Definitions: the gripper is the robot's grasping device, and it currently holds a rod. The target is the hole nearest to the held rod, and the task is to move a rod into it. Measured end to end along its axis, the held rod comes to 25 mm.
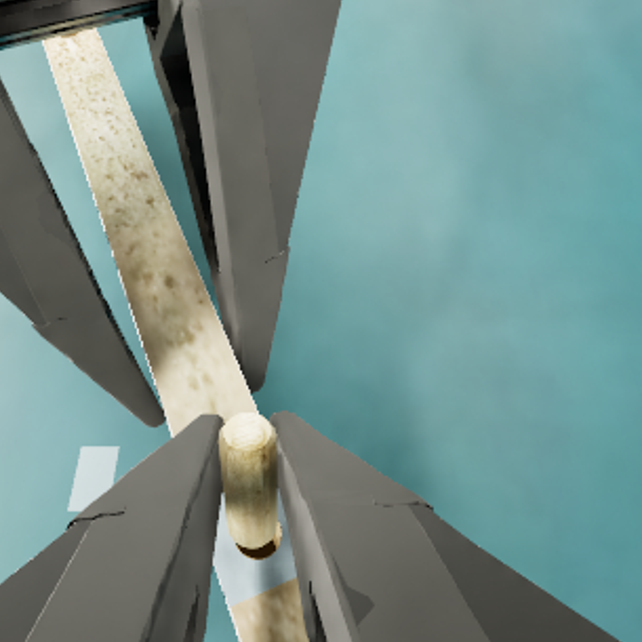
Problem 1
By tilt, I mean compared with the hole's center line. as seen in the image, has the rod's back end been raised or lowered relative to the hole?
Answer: it's been raised.
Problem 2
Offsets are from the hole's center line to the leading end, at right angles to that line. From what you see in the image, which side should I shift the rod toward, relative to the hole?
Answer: The right
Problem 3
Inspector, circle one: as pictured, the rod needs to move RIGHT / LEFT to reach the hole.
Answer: Right
